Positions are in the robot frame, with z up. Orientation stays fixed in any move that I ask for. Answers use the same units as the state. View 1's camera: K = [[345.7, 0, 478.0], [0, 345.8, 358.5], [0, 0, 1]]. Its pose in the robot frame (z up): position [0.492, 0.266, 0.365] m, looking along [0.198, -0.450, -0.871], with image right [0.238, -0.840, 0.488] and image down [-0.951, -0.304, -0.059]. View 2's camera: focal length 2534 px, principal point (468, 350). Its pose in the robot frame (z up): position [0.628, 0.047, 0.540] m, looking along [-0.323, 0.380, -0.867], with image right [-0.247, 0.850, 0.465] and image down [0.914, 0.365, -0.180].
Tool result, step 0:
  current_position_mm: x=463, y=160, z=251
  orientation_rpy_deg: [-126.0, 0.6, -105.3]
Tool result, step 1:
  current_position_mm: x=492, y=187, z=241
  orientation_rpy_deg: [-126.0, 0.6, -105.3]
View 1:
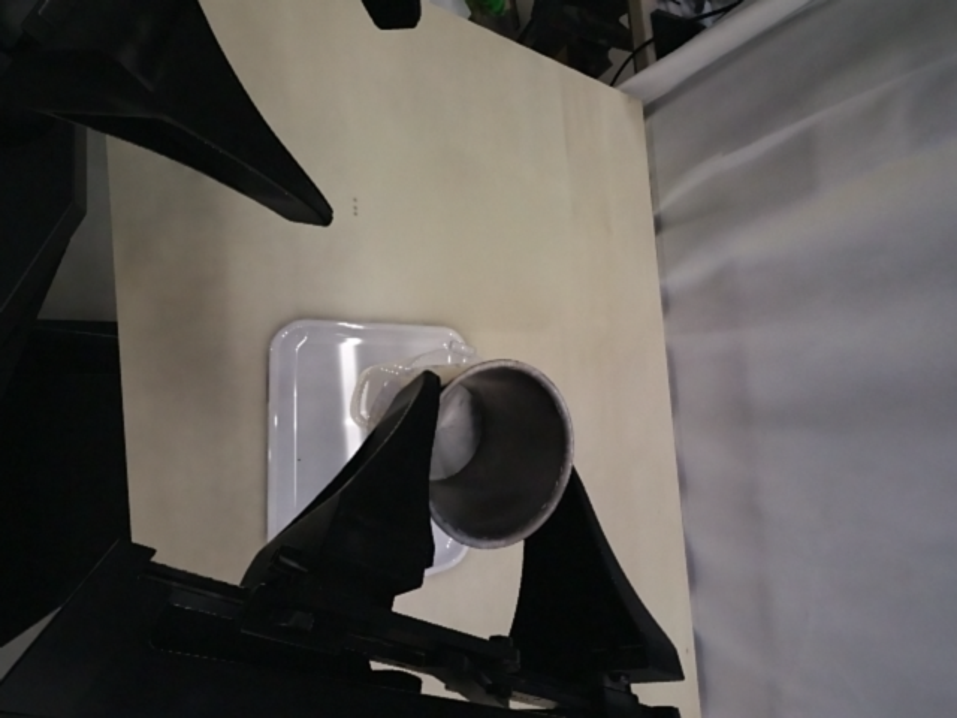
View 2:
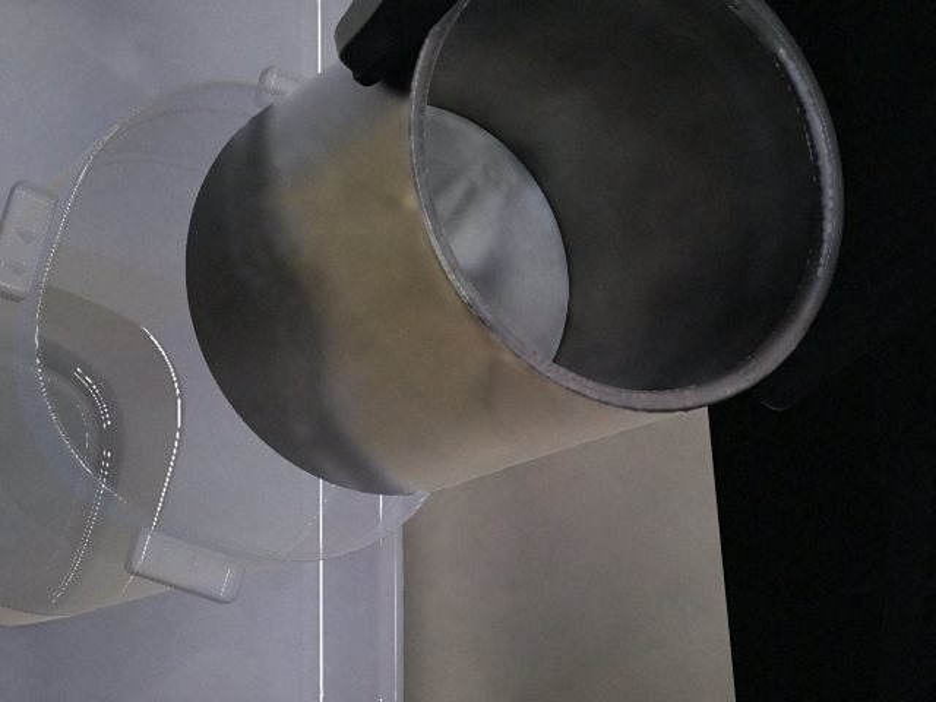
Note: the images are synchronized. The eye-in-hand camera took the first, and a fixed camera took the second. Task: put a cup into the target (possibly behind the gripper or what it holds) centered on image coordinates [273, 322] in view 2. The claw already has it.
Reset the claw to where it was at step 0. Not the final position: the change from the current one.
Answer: x=-29, y=-27, z=10

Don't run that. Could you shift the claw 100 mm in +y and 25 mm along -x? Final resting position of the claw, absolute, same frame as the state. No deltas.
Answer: x=467, y=287, z=241

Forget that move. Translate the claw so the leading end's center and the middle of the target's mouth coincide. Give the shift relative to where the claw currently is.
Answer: x=12, y=-15, z=-4

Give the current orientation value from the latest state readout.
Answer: [-126.0, 0.6, -105.3]
